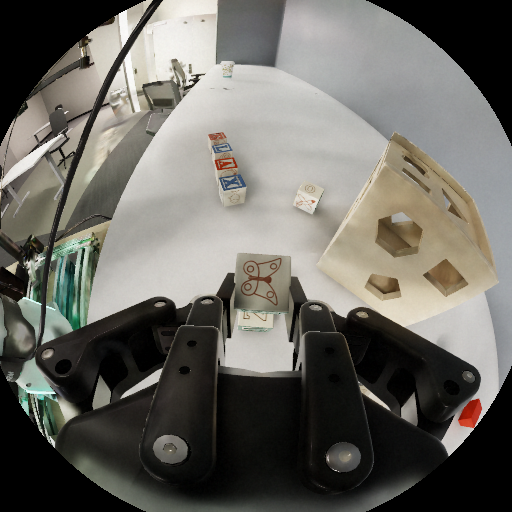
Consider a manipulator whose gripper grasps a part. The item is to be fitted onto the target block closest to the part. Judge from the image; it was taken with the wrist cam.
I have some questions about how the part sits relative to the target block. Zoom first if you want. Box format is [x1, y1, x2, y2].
[210, 260, 310, 360]
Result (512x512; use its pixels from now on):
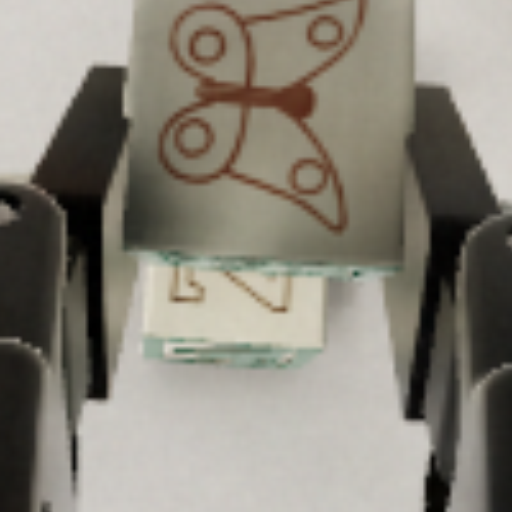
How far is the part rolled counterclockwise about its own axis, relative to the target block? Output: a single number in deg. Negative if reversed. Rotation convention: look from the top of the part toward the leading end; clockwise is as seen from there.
0
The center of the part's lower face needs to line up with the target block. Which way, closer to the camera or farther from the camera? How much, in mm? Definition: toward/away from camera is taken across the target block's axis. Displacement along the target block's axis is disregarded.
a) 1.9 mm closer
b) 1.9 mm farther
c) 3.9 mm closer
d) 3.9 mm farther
c
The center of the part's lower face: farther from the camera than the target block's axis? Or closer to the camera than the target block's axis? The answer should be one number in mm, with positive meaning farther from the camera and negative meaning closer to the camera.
3.9
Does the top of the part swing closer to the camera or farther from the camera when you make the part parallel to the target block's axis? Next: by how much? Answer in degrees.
farther, 11°
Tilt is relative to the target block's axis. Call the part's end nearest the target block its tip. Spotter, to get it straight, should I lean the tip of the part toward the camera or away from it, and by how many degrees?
Toward the camera, 11°
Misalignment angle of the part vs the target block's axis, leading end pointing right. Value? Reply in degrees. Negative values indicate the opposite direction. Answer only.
2
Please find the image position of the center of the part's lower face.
[267, 157]
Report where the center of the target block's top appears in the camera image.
[240, 252]
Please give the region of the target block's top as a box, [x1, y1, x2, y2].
[140, 155, 333, 350]
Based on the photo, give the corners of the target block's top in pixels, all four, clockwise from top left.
[157, 155], [333, 170], [327, 350], [140, 337]
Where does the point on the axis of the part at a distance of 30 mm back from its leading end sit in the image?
[271, 109]
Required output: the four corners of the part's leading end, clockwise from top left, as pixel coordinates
[164, 38], [385, 51], [376, 280], [143, 266]
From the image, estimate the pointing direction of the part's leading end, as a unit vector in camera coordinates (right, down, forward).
[0.02, 0.34, 0.94]
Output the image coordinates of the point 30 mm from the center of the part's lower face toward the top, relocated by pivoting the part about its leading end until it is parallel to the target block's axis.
[300, 62]
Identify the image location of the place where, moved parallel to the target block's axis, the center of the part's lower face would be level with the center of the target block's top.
[242, 228]
